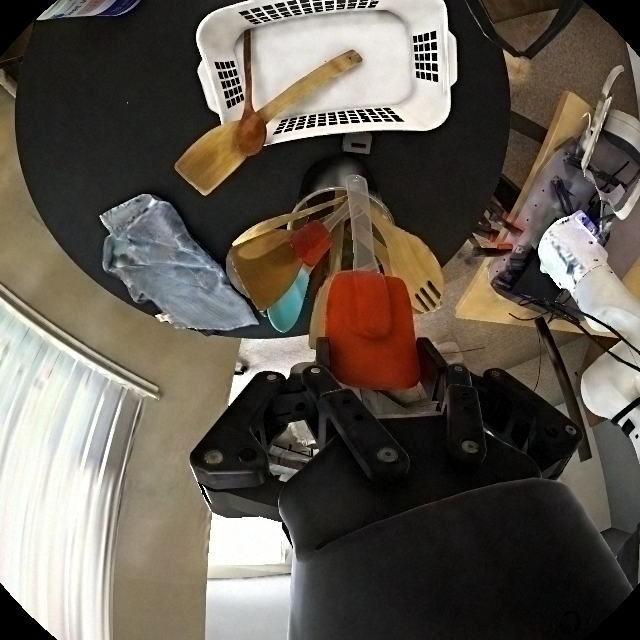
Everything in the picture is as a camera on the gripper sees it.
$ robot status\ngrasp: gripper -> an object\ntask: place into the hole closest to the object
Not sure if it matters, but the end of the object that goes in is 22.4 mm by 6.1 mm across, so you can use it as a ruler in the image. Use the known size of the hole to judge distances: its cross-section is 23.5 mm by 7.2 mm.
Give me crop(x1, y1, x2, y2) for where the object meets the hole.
crop(310, 130, 410, 230)
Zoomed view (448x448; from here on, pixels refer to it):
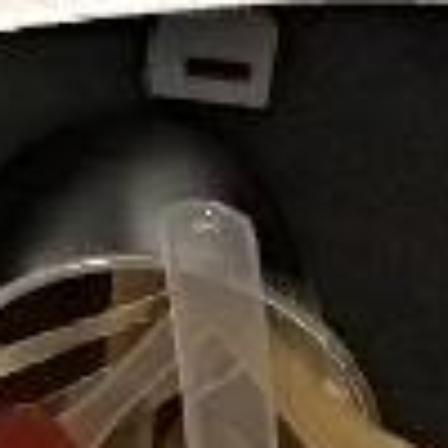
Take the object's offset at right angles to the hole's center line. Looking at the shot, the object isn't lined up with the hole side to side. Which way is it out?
Left
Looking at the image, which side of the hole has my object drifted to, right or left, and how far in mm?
Left, 16 mm
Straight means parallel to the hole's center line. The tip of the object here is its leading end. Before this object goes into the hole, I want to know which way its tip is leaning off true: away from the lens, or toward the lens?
Toward the lens
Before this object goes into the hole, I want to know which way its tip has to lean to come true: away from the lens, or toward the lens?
Away from the lens
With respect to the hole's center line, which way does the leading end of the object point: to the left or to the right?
right
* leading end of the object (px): (202, 206)
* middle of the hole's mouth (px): (217, 70)
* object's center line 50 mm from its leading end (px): (215, 296)
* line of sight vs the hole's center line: 16°
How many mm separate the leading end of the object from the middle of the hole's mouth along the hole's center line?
Can't tell exactly from this far: roughly 106 to 154 mm. A closer look would help.
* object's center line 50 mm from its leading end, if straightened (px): (219, 286)
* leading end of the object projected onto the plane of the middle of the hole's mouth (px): (170, 72)
